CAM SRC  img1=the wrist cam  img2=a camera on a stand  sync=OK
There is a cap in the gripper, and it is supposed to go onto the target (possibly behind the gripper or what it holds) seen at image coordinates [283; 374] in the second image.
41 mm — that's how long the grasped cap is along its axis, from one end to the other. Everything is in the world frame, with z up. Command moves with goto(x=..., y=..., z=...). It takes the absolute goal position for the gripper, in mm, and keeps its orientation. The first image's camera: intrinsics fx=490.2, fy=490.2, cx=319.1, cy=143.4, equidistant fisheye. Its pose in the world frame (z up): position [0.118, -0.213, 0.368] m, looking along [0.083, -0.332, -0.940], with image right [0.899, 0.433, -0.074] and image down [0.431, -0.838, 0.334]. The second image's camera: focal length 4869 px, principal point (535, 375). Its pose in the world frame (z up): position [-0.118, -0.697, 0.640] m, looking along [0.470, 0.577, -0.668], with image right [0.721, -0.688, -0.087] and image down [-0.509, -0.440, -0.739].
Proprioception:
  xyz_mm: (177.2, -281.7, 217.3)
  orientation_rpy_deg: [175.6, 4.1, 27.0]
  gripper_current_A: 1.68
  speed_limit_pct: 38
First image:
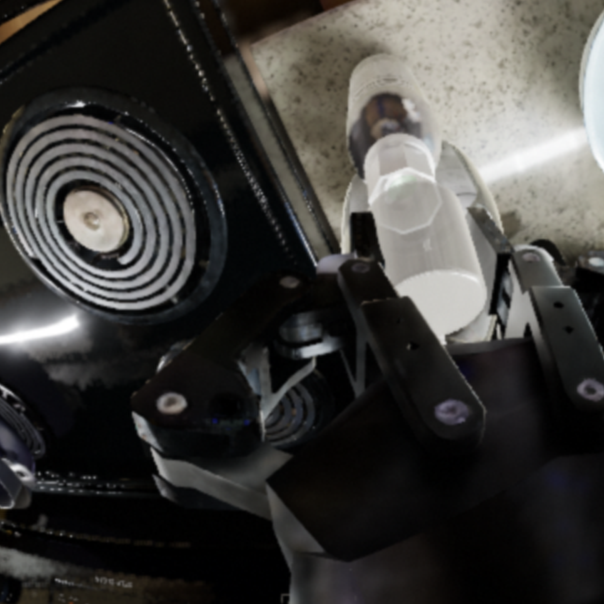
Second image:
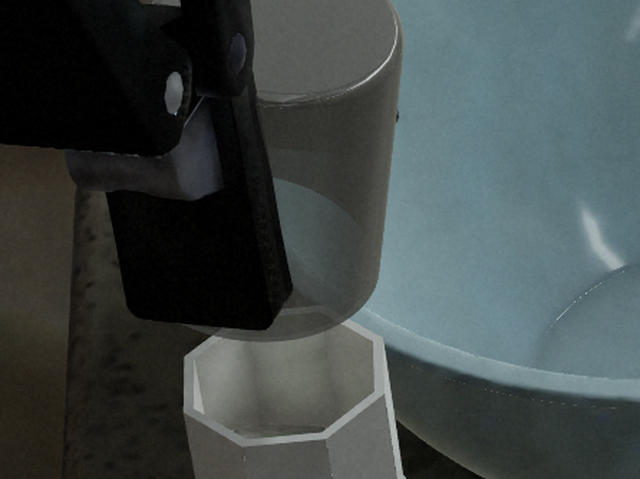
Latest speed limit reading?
38%

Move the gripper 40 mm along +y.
goto(x=177.2, y=-241.7, z=217.3)

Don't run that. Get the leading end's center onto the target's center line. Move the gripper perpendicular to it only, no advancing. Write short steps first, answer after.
Now at (177.2, -281.7, 217.3)
Move by (0.2, -2.8, 0.0)
x: 177.2 + 0.2 = 177.4
y: -281.7 - 2.8 = -284.5
z: 217.3 + 0.0 = 217.3
Answer: goto(x=177.4, y=-284.5, z=217.3)
